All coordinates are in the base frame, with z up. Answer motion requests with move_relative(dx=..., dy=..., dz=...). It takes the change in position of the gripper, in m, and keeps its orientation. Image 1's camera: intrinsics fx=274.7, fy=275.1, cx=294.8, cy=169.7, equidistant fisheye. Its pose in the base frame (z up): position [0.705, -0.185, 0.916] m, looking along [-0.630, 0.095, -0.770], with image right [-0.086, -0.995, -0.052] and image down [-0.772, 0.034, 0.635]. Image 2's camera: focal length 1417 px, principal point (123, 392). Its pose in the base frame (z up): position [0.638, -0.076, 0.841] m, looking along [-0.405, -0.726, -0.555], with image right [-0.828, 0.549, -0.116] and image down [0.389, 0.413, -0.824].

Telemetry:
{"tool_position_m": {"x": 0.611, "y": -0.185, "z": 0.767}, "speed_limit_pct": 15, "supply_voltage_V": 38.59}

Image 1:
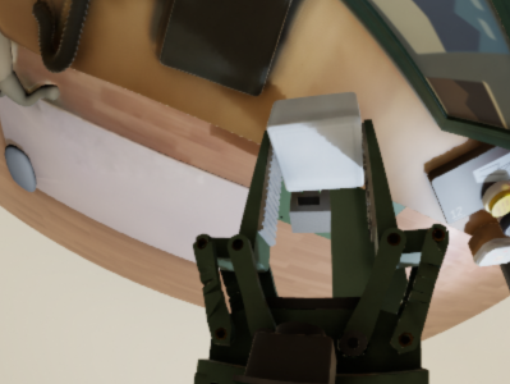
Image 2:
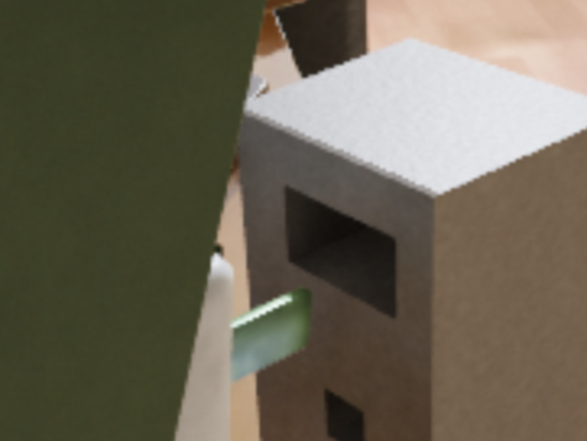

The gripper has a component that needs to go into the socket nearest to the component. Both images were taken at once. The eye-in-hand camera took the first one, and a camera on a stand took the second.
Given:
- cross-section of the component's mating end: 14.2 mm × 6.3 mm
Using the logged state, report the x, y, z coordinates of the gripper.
{"x": 0.611, "y": -0.185, "z": 0.767}
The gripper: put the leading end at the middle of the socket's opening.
move_relative(dx=-0.008, dy=0.003, dz=0.003)
